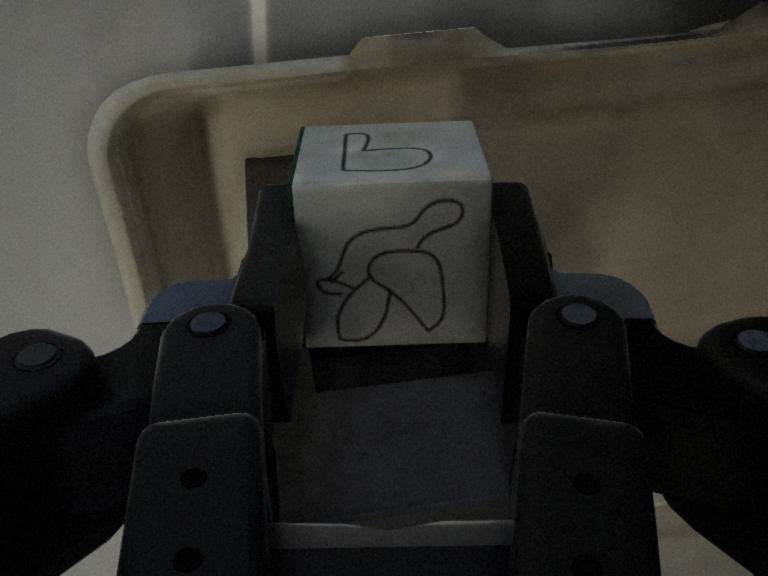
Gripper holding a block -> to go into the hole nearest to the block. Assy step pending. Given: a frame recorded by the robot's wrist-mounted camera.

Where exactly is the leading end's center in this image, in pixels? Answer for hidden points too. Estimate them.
(392, 303)
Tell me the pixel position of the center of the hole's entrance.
(393, 328)
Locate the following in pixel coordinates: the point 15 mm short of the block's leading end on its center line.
(389, 229)
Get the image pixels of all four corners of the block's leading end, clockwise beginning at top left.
(312, 269), (471, 264), (487, 343), (299, 349)
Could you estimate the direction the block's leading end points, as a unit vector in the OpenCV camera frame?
[0.04, 0.87, 0.49]
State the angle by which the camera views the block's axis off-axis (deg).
60 degrees
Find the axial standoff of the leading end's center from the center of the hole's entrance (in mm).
6.2 mm
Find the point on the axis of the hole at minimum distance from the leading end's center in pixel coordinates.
(392, 302)
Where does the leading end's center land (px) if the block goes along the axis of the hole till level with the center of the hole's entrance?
(393, 330)
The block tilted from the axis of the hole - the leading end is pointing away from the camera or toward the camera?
toward
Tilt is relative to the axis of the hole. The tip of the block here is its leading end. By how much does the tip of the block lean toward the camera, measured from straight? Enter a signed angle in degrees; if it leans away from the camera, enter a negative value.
6°
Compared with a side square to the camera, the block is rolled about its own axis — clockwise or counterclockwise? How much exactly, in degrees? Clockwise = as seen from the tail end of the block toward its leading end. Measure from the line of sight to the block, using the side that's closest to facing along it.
clockwise, 1 degree
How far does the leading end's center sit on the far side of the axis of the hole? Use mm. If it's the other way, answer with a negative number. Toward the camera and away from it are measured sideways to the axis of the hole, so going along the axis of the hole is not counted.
-0.4
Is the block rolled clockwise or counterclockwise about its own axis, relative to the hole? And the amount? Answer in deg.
clockwise, 9 degrees
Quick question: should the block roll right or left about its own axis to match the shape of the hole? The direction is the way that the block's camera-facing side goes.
right
